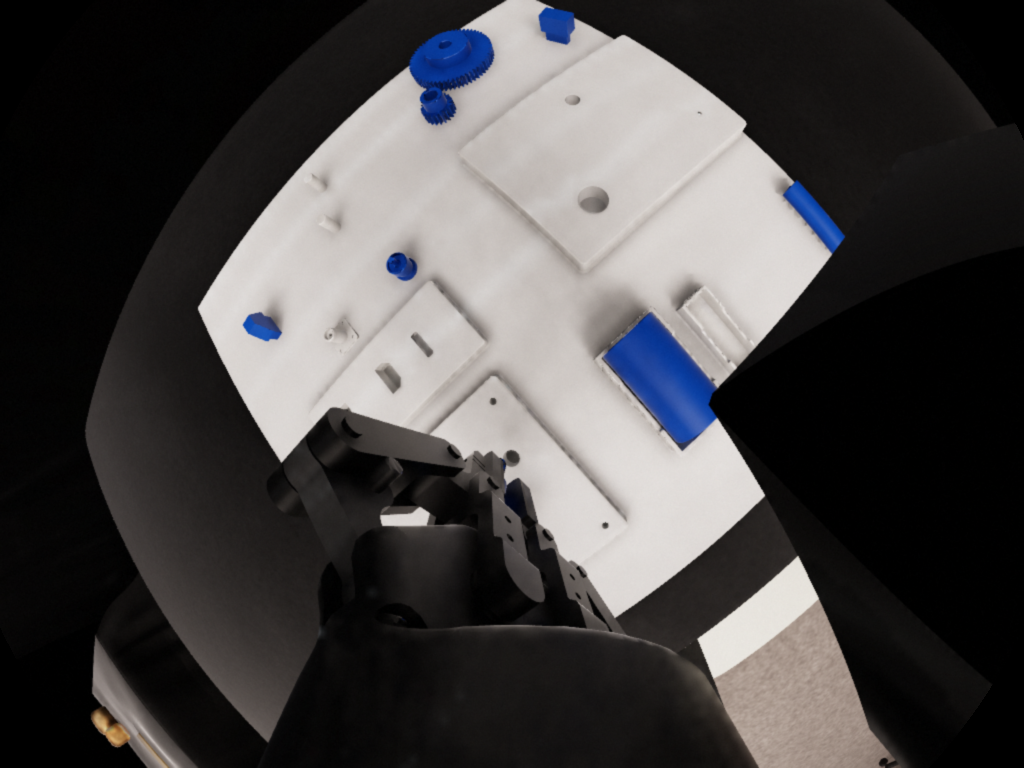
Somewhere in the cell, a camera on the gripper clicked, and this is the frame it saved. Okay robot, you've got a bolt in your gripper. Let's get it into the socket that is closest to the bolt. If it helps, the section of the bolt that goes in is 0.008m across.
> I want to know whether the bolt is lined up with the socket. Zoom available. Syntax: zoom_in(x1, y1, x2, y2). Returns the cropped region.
zoom_in(460, 400, 560, 500)
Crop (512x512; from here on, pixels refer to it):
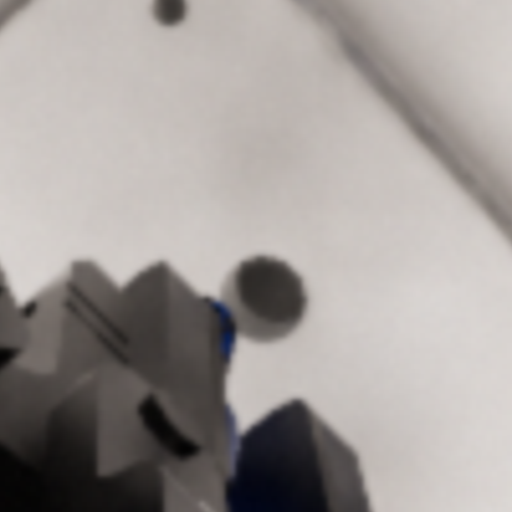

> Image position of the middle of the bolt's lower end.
(195, 328)

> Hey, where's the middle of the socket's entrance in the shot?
(262, 299)

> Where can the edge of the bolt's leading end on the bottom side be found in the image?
(196, 365)

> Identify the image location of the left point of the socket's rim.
(220, 297)

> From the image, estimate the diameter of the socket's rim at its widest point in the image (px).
86 px

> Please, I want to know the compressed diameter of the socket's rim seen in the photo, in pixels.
82 px

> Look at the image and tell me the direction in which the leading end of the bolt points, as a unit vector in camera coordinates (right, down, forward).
[0.08, -0.26, 0.96]

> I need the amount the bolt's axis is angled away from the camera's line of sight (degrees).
28°

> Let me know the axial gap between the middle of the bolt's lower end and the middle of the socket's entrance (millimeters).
14.4 mm

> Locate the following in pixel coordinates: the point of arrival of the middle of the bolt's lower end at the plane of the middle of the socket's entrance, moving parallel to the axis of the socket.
(223, 299)

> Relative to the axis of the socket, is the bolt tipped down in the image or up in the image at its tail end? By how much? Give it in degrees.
Hard to tell from this view: probably between 8° down and 67° down. A closer look or another angle would help.

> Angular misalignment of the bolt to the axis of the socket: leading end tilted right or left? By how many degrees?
Unclear from this view: probably between 32° left and 27° right. I'd look again from closer, or from another side.
